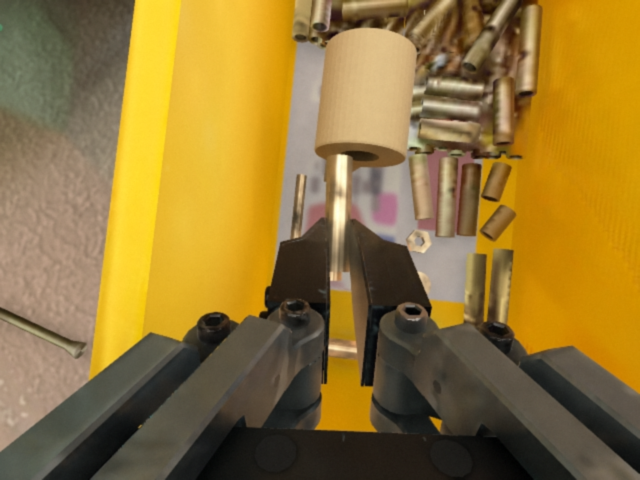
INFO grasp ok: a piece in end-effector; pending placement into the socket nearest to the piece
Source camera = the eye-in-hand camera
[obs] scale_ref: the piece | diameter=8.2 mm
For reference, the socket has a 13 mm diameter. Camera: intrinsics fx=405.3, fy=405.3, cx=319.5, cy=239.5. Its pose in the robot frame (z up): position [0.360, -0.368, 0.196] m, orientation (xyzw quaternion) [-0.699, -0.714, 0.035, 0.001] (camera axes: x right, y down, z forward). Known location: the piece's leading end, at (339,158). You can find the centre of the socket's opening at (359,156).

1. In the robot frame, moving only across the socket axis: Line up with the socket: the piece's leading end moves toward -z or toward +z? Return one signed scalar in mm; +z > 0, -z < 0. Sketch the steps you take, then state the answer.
Move to the right ≈ 6.5 mm, along [0.09, 1.00, 0.00]
Move away from the viewer ≈ 4.5 mm, along [0.00, 0.00, -1.00]
z: 6.5 × 0.0 + 4.5 × -1.0 = -4.5 mm
Answer: -4.5
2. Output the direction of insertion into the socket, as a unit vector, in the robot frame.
[-1.00, 0.09, 0.00]
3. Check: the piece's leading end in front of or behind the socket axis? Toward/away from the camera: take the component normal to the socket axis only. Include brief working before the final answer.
Leading end at (339,158), socket at (359,156)
Gap along the axis ≈ 2.4 mm
Pushed straight in, it lands at (340,150)
Its miss has a component of 3.6 px toward the viewer
Scale that way ≈ 0.8 px/mm
Offset = 3.6 / 0.8 = 4.5 mm
Answer: In front
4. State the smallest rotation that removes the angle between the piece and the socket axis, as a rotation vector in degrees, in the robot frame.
[0, 1, -5]
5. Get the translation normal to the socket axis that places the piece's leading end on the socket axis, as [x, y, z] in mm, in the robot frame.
[0.6, 6.4, -4.5]
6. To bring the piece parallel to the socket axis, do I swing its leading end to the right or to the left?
Right
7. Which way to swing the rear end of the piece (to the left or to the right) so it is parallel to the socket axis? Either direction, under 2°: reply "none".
Left
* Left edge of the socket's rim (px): (340,154)
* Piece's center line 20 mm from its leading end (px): (338,218)
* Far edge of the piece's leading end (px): (339,161)
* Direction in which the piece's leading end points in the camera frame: [0.03, -1.00, 0.06]
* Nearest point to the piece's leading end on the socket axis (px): (358,163)
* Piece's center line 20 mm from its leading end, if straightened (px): (333,218)
